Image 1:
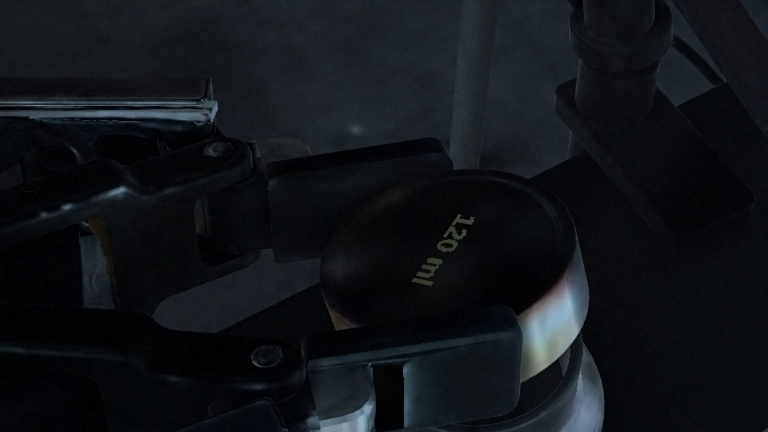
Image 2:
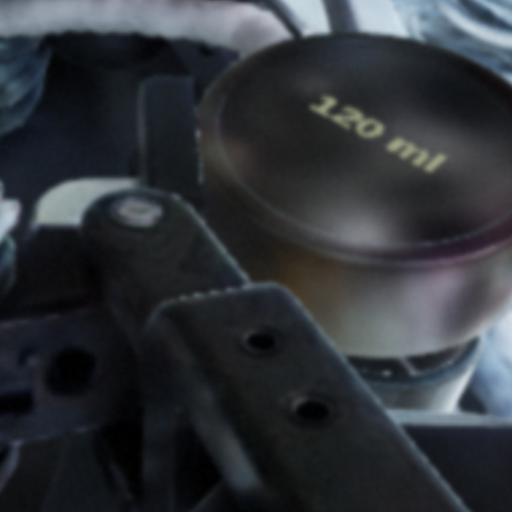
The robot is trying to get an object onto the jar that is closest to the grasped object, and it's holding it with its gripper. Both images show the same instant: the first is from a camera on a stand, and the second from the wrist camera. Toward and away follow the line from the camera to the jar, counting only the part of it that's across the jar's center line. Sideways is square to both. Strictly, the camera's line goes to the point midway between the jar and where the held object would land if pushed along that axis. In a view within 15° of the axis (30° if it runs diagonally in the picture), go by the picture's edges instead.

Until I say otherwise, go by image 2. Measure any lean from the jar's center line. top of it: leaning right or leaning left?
left
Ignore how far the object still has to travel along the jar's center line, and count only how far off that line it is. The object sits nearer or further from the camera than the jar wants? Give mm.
Nearer, 0.7 mm.
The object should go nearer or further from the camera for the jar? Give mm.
Further, 0.7 mm.
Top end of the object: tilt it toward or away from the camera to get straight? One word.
away
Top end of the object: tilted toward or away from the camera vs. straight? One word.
toward
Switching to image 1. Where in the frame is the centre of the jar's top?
(465, 334)
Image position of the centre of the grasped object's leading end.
(462, 310)
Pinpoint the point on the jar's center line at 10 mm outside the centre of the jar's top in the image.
(466, 305)
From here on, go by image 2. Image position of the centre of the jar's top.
(335, 272)
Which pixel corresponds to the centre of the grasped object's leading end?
(359, 224)
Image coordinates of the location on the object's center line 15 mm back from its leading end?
(375, 140)
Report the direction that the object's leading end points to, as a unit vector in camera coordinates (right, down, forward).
[-0.03, 0.81, 0.58]
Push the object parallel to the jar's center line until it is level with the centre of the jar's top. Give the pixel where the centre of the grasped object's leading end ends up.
(337, 275)
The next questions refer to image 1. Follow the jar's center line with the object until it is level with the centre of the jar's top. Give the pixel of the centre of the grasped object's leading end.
(461, 335)
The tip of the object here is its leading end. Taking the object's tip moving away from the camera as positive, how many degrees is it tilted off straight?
-10°
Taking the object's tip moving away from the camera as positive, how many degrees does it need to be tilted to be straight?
10°
